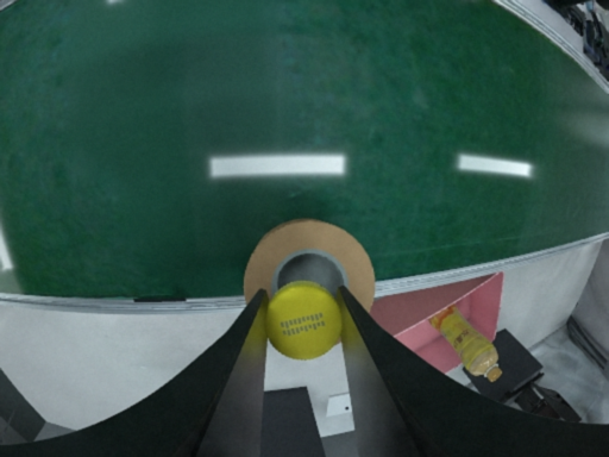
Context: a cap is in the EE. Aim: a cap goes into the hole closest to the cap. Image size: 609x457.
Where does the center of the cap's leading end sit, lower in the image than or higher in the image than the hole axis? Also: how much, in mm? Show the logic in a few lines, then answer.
Leading end at x=303, y=314, hole at x=310, y=287
Gap along the axis ≈ 11.1 mm
Pushed straight in, it lands at x=302, y=309
Its miss has a component of 22.3 px toward the bottom of the picture
Scale that way ≈ 1.98 px/mm
Offset = 22.3 / 1.98 = 11.3 mm
Final answer: 11.3 mm lower
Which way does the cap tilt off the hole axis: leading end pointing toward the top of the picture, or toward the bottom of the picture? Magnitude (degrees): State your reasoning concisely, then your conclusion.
Leading end at x=303, y=314
10 mm back along its center line: x=303, y=319
If it were straight, that would be at x=303, y=319
The difference has a component of 0.2 px toward the top of the picture
At about 2.28 px/mm, that's 0.2 / 2.28 = 0.1 mm
Its back end leans asin(0.1 / 10) = 1° that way, so its leading end points toward the bottom of the picture
Final answer: 1 degree down
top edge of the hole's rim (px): x=310, y=253
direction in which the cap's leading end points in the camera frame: [-0.01, 0.11, 0.99]
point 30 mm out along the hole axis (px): x=313, y=296
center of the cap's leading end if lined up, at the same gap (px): x=311, y=290
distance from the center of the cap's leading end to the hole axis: 11.8 mm
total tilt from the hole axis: 1 degree
